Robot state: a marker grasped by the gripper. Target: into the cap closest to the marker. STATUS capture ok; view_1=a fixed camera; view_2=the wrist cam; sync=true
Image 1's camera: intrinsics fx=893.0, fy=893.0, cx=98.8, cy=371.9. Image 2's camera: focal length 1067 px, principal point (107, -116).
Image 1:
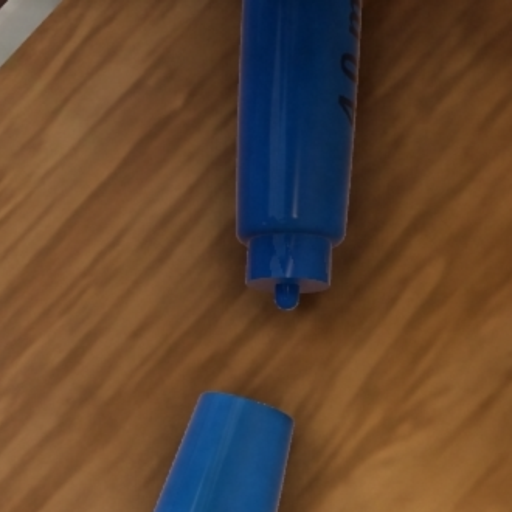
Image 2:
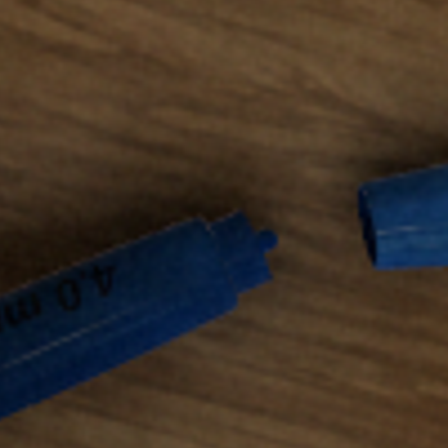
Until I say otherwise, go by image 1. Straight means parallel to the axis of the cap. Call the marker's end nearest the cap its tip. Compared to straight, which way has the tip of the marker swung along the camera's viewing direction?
Away from the camera
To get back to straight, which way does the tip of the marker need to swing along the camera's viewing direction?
Toward the camera
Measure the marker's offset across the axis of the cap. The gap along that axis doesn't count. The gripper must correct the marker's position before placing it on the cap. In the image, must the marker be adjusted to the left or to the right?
To the left
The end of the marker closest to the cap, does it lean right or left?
It leans right.
